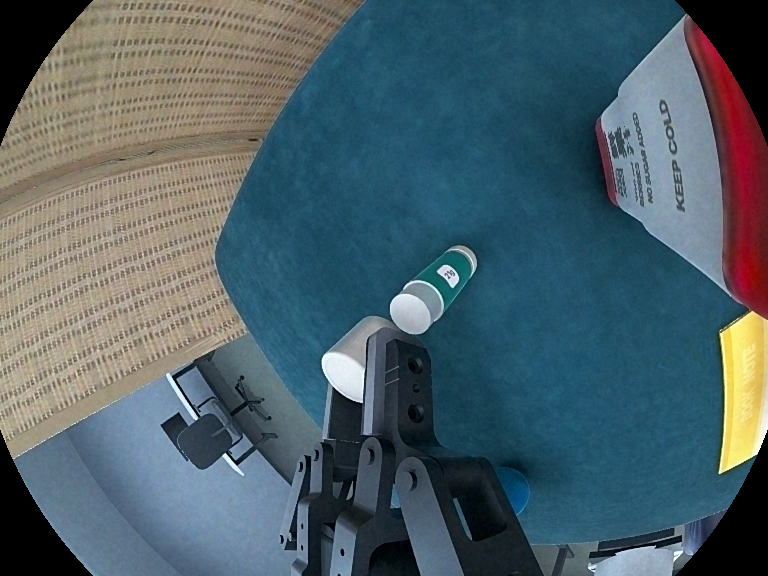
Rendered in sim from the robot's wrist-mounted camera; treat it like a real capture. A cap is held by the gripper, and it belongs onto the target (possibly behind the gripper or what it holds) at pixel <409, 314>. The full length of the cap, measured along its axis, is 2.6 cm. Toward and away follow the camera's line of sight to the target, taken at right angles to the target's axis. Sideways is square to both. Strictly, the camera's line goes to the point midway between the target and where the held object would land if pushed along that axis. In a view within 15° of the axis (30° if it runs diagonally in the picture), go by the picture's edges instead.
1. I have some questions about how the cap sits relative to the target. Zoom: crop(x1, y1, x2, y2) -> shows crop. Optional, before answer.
crop(320, 260, 460, 400)
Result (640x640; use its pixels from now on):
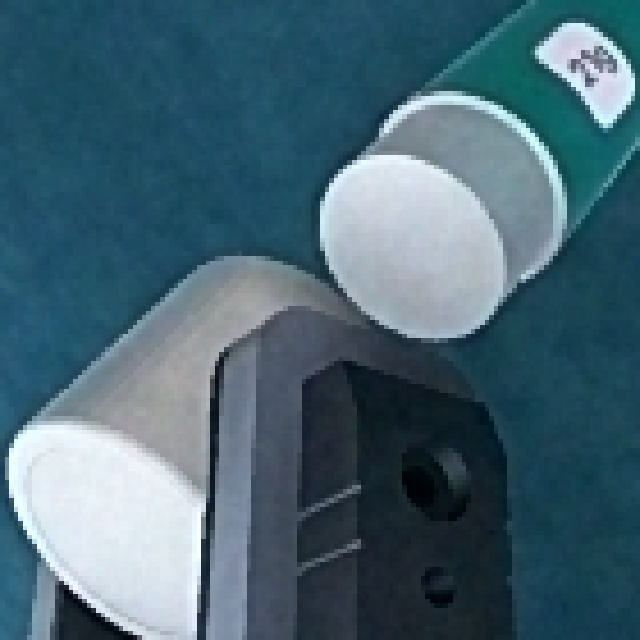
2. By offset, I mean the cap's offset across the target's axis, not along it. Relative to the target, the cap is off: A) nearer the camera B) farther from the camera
B
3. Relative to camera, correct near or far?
Near
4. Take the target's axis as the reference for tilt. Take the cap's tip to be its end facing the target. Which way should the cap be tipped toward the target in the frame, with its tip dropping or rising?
dropping
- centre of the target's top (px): (408, 251)
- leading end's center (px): (284, 369)
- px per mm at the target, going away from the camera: 7.3
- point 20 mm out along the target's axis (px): (310, 348)
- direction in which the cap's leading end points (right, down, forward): [0.50, -0.44, 0.75]
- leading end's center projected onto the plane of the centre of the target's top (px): (392, 264)
